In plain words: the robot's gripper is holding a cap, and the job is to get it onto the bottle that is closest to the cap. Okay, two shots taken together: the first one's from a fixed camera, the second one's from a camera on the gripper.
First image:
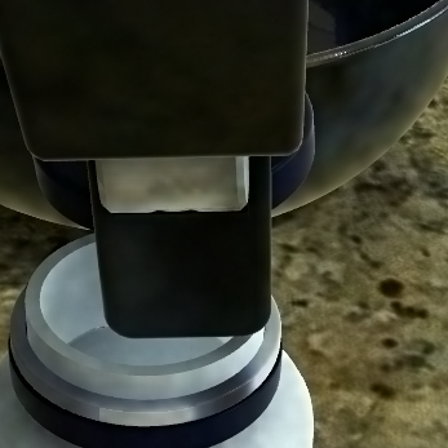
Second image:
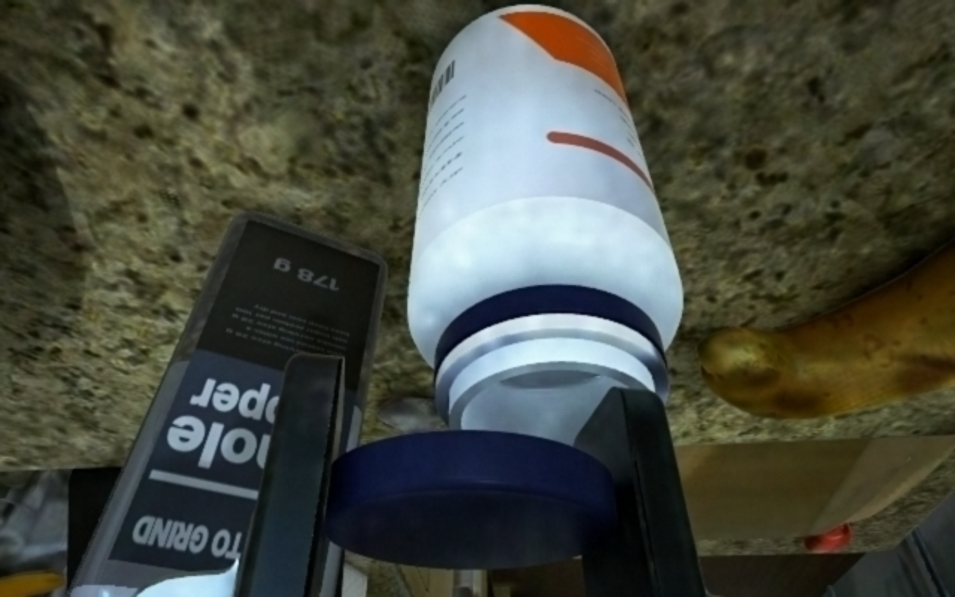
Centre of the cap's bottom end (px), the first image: [175, 156]
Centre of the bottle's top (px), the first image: [146, 296]
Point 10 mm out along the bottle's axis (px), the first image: [145, 237]
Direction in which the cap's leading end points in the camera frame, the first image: [0.07, 0.73, 0.68]
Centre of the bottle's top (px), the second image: [552, 424]
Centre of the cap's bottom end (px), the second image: [468, 487]
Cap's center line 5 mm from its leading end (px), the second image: [468, 525]
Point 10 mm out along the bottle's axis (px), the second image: [557, 483]
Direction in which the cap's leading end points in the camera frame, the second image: [0.00, -0.81, 0.59]
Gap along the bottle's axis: 13.8 mm
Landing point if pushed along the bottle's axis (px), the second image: [470, 401]
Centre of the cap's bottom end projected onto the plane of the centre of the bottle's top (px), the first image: [175, 237]
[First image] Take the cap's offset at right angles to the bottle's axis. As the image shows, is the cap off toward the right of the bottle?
Yes
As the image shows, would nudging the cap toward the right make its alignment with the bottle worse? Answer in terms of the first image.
Yes
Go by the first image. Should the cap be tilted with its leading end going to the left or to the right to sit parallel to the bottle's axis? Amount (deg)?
Left, 7 degrees
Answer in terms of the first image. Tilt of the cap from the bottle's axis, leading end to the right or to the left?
Right
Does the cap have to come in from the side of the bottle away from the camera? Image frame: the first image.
Yes
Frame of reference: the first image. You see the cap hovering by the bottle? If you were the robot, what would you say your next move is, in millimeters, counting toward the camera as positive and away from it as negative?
+13.9 mm
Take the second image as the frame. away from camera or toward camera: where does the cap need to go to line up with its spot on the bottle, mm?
away from camera, 7.0 mm
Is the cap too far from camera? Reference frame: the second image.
No
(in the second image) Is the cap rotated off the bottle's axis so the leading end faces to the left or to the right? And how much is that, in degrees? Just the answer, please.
0 degrees
